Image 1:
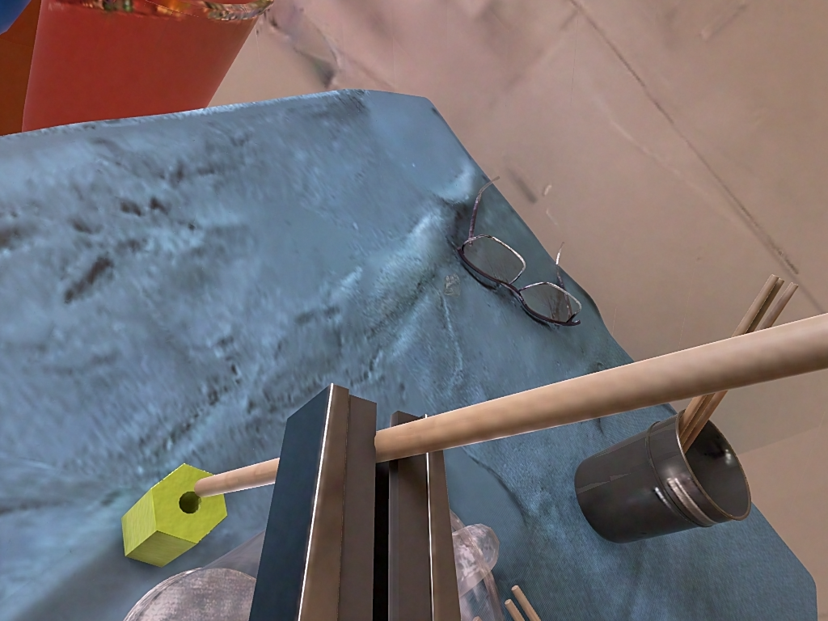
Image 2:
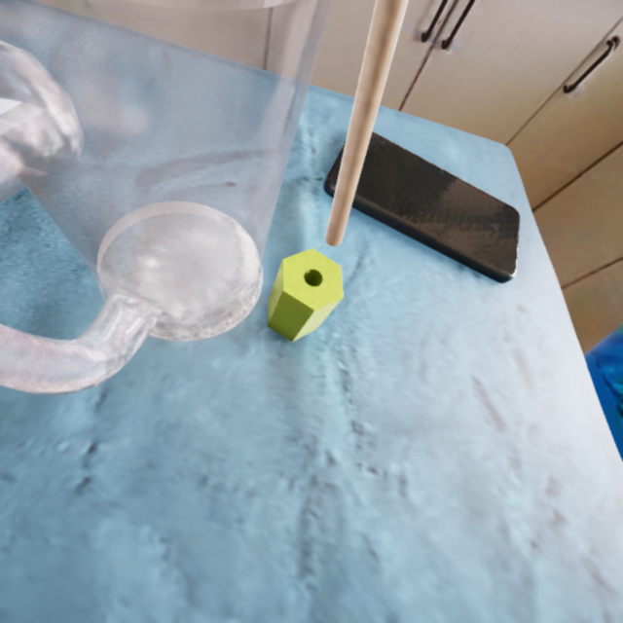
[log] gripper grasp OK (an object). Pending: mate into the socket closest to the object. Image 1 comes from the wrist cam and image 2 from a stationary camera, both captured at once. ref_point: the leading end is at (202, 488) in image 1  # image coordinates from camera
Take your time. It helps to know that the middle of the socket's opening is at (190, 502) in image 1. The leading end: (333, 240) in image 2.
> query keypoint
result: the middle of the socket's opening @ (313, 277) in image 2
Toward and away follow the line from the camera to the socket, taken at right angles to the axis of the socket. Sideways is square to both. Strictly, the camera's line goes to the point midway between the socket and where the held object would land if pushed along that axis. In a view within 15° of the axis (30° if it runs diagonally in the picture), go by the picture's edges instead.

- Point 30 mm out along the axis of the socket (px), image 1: (216, 481)
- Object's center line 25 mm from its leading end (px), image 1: (224, 482)
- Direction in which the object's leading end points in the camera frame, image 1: [-0.59, 0.31, 0.75]
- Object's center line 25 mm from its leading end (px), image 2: (345, 188)
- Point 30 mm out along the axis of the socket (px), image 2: (334, 240)
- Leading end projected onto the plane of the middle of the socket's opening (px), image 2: (315, 271)
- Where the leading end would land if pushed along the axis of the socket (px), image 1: (181, 505)

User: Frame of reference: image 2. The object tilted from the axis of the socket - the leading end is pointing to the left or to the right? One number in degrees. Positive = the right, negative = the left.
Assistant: 11

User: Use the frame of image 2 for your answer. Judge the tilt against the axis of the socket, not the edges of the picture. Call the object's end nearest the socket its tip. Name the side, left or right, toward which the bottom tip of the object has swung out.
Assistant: right

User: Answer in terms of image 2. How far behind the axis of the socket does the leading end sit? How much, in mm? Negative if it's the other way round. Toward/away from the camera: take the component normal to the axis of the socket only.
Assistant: 4

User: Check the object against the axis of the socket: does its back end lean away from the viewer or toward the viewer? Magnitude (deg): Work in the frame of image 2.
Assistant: 4 degrees away

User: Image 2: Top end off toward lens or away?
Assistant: away

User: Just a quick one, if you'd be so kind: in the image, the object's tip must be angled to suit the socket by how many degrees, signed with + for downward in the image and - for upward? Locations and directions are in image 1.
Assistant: +12°

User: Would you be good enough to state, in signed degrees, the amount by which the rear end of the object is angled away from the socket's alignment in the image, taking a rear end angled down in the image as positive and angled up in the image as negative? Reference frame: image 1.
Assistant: +12°
